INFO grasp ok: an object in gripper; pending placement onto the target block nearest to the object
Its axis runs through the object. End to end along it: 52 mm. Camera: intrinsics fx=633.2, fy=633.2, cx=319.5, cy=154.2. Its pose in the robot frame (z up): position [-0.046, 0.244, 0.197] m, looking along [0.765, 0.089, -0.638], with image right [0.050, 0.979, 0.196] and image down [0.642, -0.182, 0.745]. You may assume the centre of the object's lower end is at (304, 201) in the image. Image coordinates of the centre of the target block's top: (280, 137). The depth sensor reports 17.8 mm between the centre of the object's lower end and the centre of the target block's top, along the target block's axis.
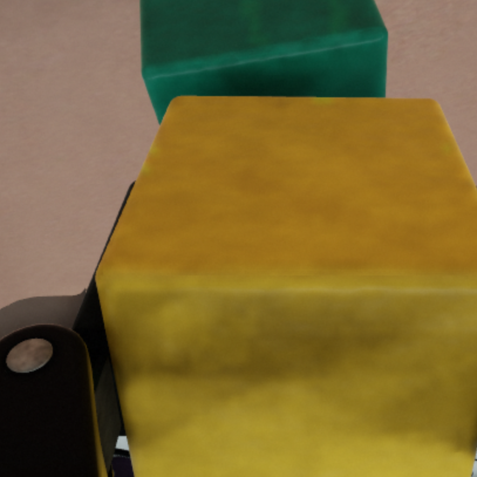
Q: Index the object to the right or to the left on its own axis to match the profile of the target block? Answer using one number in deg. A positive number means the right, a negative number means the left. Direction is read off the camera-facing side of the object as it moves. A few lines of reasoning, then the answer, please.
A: Across its leading end, its midline runs from (182, 200) to (425, 201)
Matched to the target block, that would run from (184, 211) to (426, 190)
So it's rolled about 6° to the right
So: -6
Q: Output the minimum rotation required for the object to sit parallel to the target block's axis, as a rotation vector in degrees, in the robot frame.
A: [-8, 21, 0]
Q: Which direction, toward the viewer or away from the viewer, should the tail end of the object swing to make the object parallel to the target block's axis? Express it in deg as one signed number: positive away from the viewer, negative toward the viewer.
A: +21
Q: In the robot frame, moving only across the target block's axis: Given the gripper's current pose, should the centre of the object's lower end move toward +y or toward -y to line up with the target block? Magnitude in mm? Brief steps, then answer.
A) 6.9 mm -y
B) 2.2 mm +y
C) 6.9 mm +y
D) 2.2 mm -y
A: Move to the right ≈ -2.2 mm, along [-0.05, 1.00, 0.00]
Move away from the viewer ≈ -0.9 mm, along [1.00, 0.05, 0.00]
y: -2.2 × 1.0 + -0.9 × 0.05 = -2.2 mm
So: D
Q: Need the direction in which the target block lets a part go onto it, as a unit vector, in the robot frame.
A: [0.00, 0.00, -1.00]
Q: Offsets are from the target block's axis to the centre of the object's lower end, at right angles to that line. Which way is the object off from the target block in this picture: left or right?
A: right
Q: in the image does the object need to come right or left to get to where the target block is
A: left
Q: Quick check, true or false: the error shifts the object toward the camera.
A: False
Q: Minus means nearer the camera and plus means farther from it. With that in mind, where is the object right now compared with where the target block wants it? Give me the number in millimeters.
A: +0.9 mm
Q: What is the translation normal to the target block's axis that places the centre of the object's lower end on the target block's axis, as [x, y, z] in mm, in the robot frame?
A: [-0.8, -2.3, 0.0]
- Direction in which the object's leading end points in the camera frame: [-0.02, -0.49, 0.87]
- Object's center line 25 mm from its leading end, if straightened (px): (329, 310)
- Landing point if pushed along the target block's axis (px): (290, 138)
